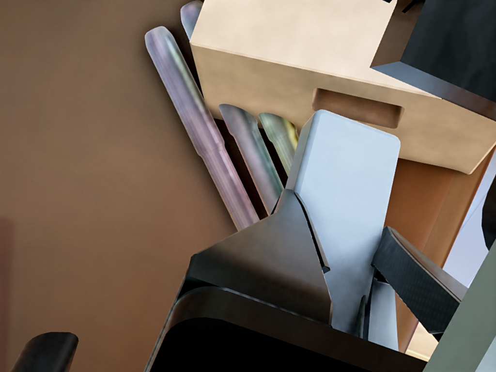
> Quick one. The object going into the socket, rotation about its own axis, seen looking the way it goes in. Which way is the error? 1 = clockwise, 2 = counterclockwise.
1

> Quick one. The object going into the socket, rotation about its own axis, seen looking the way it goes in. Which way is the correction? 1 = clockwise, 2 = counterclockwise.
2

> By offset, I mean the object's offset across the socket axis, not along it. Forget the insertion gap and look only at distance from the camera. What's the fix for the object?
Move it away from the camera.
